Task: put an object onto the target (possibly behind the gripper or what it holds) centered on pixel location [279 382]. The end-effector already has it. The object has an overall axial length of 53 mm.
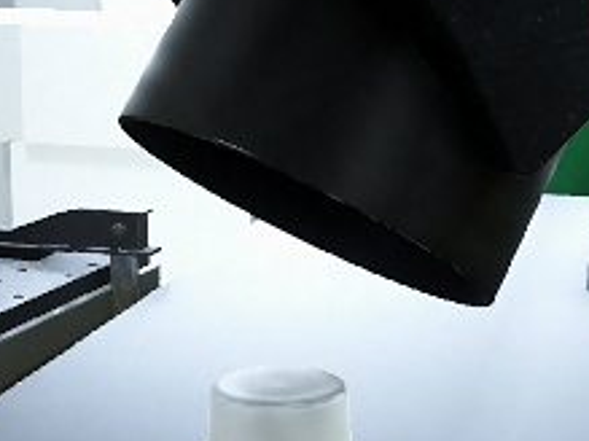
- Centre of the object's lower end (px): (306,217)
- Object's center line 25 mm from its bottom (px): (392,45)
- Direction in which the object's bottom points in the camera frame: [-0.42, 0.89, -0.16]
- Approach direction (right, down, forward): [-0.03, 0.98, 0.21]
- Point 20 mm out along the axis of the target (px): (280,230)
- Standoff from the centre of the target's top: 22 mm
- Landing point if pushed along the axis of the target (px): (304,381)
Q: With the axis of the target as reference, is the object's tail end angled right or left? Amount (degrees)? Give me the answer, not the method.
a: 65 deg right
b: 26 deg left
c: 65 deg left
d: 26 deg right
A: d
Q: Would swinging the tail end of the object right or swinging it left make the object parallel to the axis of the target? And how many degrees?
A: Left, 26 deg
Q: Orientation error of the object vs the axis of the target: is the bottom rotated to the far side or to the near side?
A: Near side
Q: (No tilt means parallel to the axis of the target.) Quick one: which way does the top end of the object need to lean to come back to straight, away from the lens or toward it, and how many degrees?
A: Toward the lens, 19°
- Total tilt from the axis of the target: 32 deg
